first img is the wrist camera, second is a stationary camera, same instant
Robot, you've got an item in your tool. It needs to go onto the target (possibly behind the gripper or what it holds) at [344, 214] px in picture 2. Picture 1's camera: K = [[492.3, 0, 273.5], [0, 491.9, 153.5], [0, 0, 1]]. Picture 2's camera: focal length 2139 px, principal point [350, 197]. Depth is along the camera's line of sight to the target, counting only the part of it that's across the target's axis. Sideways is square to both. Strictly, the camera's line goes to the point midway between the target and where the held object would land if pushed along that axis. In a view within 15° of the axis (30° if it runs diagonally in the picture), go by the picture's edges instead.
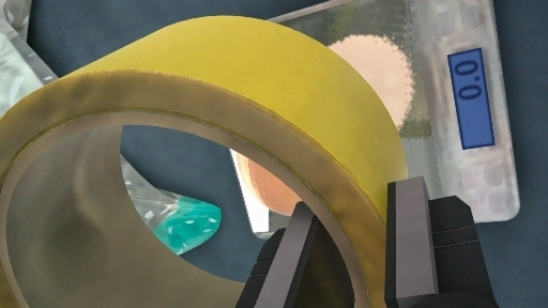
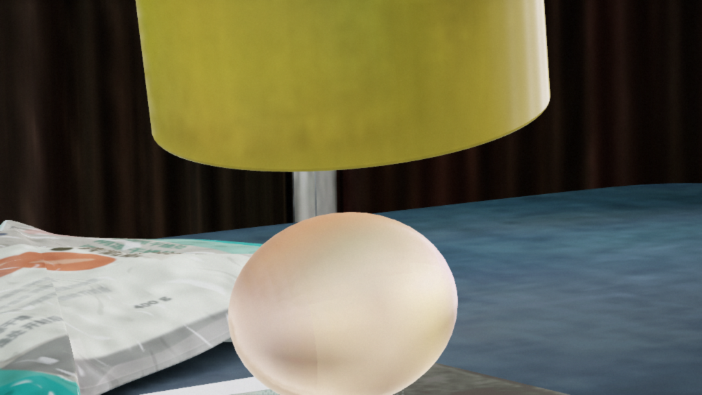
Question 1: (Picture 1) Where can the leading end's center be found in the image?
[239, 181]
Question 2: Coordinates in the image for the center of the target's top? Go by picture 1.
[273, 162]
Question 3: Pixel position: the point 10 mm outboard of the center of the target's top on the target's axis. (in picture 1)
[262, 172]
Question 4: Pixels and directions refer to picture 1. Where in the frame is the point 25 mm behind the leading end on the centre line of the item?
[212, 226]
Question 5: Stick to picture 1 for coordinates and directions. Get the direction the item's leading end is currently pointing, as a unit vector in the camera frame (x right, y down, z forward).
[0.23, -0.43, 0.87]
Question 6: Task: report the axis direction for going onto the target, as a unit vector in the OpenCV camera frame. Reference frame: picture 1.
[0.39, -0.31, 0.87]
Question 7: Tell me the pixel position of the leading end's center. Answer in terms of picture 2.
[350, 112]
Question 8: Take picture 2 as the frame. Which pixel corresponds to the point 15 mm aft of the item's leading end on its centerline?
[345, 55]
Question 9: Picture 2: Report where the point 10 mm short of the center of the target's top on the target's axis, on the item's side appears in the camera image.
[343, 176]
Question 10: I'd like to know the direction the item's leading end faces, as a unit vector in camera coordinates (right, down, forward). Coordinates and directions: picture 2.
[0.09, 0.95, 0.30]
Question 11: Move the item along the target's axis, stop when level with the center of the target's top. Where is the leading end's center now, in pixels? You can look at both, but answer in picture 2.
[354, 213]
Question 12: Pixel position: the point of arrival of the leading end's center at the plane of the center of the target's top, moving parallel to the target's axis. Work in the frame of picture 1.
[272, 155]
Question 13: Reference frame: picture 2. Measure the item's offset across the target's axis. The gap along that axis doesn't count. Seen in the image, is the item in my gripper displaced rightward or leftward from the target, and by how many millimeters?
Rightward, 2.5 mm
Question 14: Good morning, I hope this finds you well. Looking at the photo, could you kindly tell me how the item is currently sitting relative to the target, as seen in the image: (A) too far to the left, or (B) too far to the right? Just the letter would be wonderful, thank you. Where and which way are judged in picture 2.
B
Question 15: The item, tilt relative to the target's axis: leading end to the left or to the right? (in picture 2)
right
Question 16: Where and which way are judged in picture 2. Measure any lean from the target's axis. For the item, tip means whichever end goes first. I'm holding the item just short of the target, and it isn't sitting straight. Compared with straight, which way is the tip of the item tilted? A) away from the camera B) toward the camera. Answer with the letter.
A
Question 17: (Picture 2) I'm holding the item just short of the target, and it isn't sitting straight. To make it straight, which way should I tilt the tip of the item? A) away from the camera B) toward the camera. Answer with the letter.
B
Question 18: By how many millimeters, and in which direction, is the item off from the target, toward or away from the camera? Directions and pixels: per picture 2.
1.5 mm away from the camera
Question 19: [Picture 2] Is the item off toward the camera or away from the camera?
away from the camera
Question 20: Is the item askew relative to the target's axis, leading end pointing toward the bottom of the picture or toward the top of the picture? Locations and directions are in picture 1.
up
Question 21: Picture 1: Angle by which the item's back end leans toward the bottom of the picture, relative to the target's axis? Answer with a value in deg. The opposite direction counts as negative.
11
